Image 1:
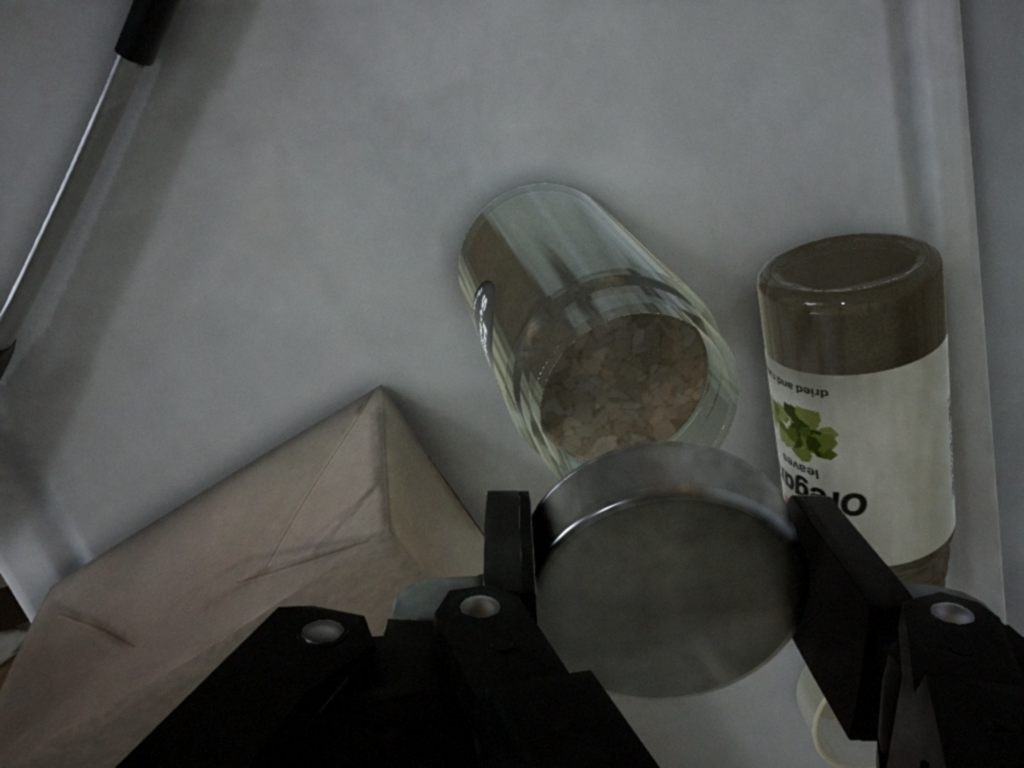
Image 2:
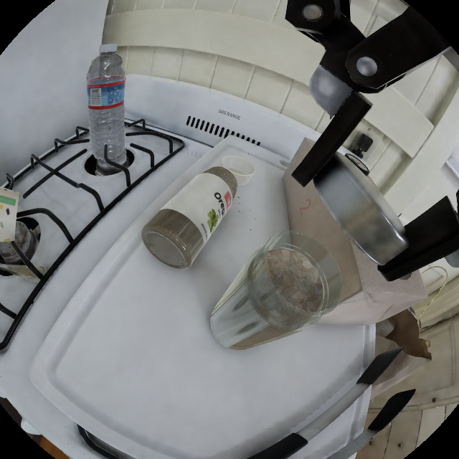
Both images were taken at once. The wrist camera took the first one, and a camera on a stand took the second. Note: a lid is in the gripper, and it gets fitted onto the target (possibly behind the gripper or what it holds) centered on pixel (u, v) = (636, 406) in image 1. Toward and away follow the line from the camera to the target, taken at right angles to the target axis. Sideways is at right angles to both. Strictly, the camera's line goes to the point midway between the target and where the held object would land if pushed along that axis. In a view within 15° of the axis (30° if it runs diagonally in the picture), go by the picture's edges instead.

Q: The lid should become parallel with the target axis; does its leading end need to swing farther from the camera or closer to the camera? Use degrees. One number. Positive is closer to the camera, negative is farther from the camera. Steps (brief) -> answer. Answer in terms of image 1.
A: Leading end at (656,550)
10 mm back along its center line: (665,592)
If it were straight, that would be at (675,584)
The difference has a component of 2.3 px farther from the camera
At about 5.1 px/mm, that's 2.3 / 5.1 = 0.5 mm
Its back end leans asin(0.5 / 10) = 3° that way, so its leading end points closer to the camera
So: -3
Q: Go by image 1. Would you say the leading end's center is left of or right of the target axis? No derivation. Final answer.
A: Left
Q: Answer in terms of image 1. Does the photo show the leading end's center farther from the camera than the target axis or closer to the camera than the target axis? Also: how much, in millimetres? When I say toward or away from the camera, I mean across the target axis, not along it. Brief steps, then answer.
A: Image 1: leading end at (656,550), target at (636,406)
Image 2: leading end at (353,215), target at (307,268)
Let g be the gap along the axis, d the offset away from image 1's camera, and s the offset to the right in image 1
s ≈ -10.0 mm
In image 1 it looks 21.6 mm out along the axis: 0.49 g + 0.87 d + 0.05 s = 21.6
In image 2 it looks 27.1 mm out along the axis: 0.73 g + 0.46 d - 0.51 s = 27.1
Solving: g = 21.9 mm, d = 13.1 mm
So: 13.1 mm farther
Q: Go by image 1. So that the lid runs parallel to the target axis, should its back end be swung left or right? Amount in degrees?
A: 11° right
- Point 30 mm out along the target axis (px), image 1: (691,486)
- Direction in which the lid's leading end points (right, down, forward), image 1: [-0.02, -0.52, 0.85]
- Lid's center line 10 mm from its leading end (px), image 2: (371,198)
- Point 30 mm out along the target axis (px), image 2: (359,218)
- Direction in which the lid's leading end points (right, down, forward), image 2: [-0.46, 0.59, 0.67]
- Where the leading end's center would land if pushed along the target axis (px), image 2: (321,247)
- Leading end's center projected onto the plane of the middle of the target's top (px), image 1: (621,486)
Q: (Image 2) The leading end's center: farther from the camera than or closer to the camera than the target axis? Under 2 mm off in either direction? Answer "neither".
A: Farther
